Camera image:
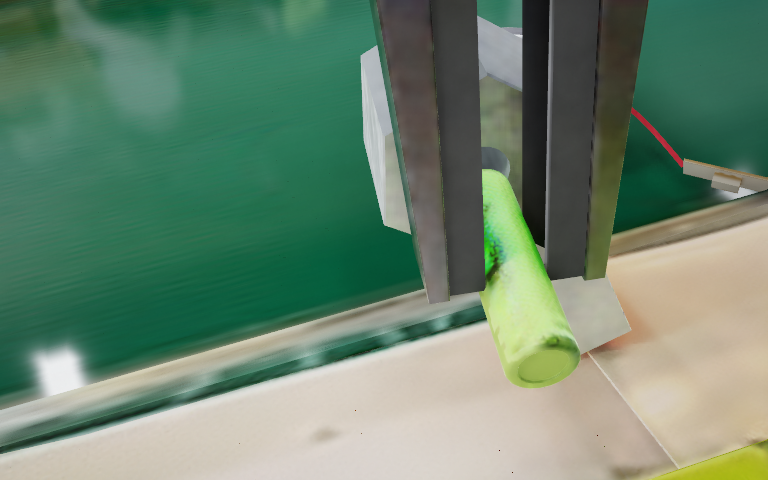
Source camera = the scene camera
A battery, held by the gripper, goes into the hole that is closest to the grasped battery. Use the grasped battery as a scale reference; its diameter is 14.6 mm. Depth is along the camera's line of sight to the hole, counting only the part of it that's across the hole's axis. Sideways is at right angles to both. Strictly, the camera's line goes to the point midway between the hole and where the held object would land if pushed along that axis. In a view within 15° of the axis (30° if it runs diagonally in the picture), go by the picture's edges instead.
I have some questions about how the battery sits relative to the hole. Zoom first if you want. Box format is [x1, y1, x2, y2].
[310, 140, 640, 470]
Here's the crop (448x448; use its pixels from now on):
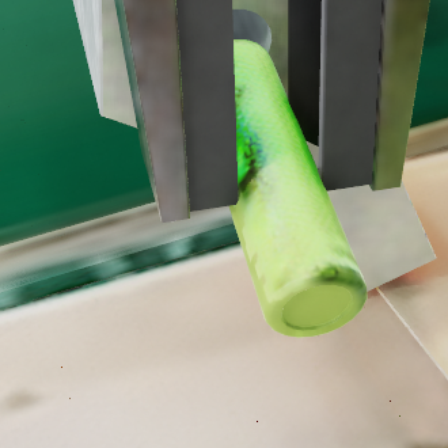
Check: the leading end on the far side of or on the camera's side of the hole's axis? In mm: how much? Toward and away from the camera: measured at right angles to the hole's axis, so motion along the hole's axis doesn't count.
Far side, 3.8 mm
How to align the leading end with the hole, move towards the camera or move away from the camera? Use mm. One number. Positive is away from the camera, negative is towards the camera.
-3.8
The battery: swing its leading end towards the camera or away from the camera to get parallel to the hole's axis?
Away
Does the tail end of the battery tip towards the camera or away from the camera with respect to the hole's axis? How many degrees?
Away, 2°
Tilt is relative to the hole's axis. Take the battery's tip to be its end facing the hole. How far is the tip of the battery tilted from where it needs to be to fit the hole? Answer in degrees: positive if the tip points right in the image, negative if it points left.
+2°
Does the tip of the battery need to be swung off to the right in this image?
No.
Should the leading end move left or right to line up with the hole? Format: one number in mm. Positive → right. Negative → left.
1.5
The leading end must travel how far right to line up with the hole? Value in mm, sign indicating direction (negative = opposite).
1.5
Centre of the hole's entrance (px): (228, 45)
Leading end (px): (229, 70)
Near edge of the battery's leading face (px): (217, 40)
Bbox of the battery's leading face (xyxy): [188, 36, 270, 101]
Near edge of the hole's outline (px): (215, 13)
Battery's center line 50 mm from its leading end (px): (313, 297)
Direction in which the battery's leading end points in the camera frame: [-0.14, -0.68, 0.72]
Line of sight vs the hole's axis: 39°
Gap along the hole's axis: 1.6 mm
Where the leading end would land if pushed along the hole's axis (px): (227, 64)
